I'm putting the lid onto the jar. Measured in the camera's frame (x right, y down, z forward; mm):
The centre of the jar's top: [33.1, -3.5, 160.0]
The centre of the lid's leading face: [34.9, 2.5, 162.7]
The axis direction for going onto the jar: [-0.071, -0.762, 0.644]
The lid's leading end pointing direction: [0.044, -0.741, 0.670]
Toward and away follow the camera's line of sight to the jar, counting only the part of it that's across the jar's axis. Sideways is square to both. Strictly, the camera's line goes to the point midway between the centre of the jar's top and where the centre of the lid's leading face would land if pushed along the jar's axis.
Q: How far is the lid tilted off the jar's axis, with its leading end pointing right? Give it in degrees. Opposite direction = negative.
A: 6

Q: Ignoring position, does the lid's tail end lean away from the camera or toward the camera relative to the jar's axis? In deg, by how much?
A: Toward, 4°

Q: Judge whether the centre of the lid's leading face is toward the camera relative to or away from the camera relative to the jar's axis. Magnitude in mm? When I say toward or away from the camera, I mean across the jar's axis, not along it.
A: Away, 6 mm
